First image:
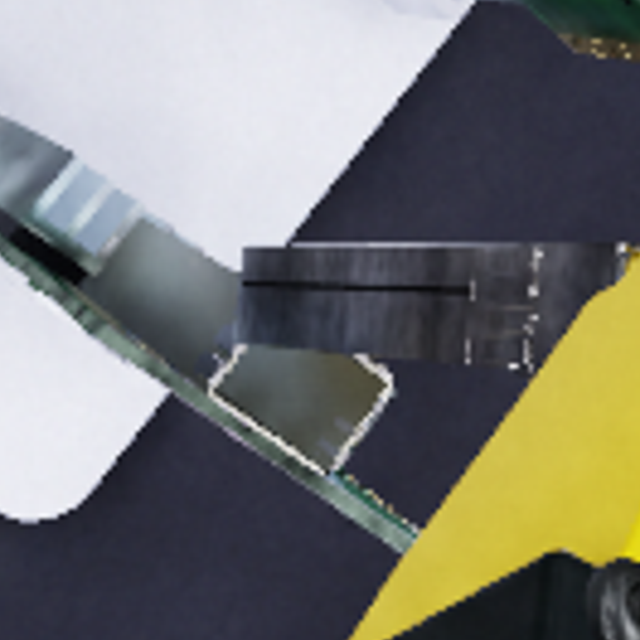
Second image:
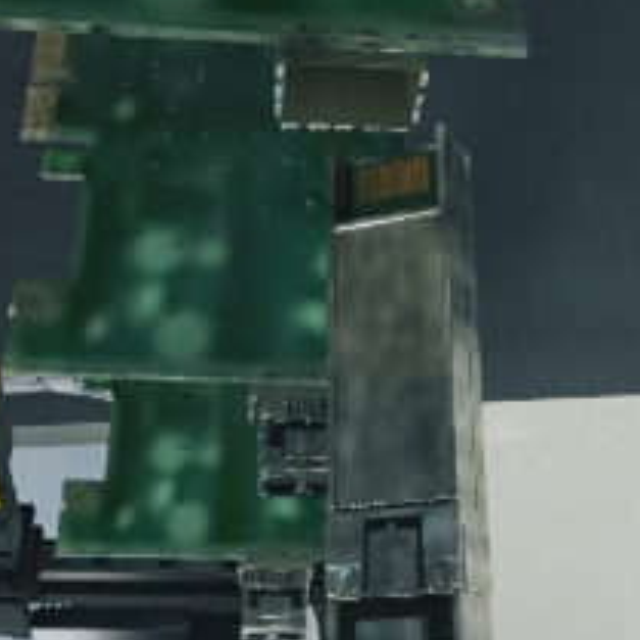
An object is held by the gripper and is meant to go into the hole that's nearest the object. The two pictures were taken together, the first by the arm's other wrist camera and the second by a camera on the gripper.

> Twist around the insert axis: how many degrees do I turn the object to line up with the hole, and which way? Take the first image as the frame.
30°, clockwise
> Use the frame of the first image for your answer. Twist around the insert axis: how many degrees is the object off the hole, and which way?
30°, counterclockwise
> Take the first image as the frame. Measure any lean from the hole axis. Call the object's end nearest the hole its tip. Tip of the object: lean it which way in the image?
Right
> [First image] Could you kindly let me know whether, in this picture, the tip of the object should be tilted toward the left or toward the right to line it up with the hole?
The tip should be tilted toward the right.
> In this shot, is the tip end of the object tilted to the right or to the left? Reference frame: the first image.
It's tilted to the left.
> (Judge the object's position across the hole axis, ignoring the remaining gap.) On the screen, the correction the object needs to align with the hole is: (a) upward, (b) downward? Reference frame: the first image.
(b) downward
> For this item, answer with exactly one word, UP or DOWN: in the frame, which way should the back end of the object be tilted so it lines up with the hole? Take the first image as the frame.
DOWN
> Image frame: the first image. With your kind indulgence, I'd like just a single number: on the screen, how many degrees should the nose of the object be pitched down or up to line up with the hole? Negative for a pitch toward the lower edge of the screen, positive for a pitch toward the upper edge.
+9°
